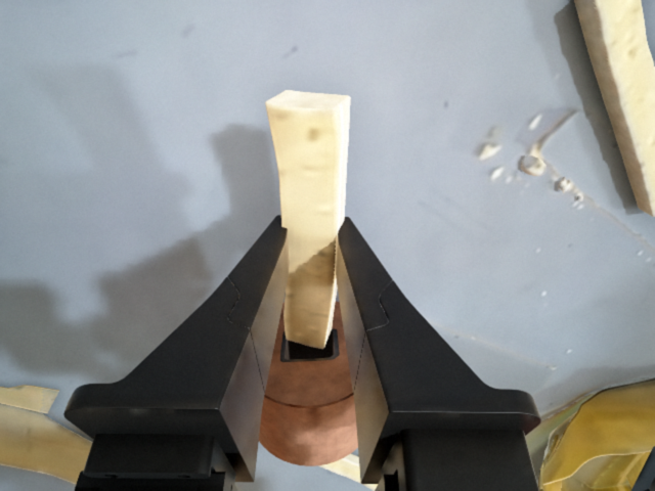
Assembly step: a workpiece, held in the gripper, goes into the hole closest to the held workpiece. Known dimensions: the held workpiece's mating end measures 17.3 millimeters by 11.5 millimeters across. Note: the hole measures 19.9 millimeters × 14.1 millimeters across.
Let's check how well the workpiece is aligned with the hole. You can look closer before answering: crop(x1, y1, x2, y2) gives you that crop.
crop(190, 140, 420, 370)
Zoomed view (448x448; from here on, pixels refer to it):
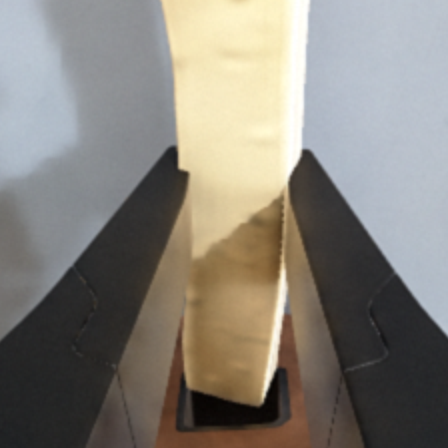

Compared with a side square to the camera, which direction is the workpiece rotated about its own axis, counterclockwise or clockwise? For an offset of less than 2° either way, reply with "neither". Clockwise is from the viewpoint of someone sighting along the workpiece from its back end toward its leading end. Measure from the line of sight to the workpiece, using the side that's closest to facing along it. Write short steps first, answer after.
Across its leading end, its midline runs from (195, 368) to (269, 388)
Square to the camera, that would run from (193, 379) to (271, 378)
So it's rolled about 19° clockwise
Final answer: Clockwise

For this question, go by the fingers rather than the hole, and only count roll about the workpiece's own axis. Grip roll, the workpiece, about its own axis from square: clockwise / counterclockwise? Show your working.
Across its leading end, its midline runs from (195, 368) to (269, 388)
Square in the fingers, that would run from (193, 378) to (271, 379)
So it's rolled about 17° clockwise
Final answer: Clockwise

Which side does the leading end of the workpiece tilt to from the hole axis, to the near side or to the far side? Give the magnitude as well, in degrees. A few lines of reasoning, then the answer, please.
If it were straight, the workpiece would be seen about 43° from end-on
It's seen about 34° from end-on
Its back end leans 43 - 34 = 9° to the near side, so its leading end points to the far side
Final answer: Far side, 9°

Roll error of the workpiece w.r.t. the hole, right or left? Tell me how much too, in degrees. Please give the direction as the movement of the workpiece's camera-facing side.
Left, 20°
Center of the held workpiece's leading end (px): (232, 378)
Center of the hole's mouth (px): (233, 398)
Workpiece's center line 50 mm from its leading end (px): (231, 204)
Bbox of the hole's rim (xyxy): [184, 371, 282, 427]
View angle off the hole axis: 41°
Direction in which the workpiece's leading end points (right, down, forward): [-0.03, 0.71, 0.70]
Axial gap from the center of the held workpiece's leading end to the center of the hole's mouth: 5.0 mm
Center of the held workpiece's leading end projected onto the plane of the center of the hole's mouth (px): (233, 395)
